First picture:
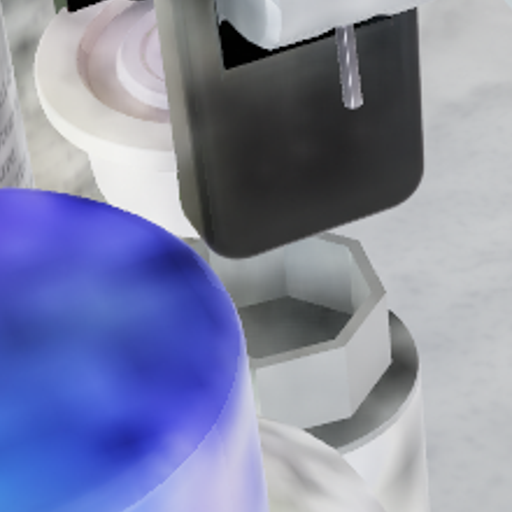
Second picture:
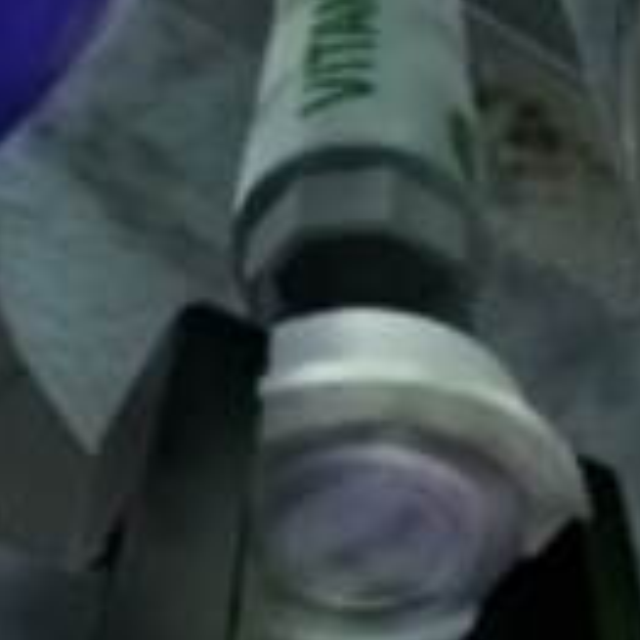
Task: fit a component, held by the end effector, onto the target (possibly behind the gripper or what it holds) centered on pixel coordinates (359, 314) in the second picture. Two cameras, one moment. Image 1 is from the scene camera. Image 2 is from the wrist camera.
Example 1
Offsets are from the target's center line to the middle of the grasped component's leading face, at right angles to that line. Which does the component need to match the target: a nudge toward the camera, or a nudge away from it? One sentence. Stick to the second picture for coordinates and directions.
It needs a nudge away from the camera.
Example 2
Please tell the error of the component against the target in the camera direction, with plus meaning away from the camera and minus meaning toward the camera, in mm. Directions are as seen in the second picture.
-1.5 mm
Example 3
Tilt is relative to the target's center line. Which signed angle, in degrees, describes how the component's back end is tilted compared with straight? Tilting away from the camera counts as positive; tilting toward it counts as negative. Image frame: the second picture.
-4°
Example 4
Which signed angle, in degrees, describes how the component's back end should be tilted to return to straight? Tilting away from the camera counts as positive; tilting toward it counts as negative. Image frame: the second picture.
+4°
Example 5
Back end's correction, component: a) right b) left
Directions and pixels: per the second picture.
b
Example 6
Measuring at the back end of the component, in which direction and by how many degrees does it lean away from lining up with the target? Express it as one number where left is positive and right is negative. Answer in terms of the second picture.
-2°
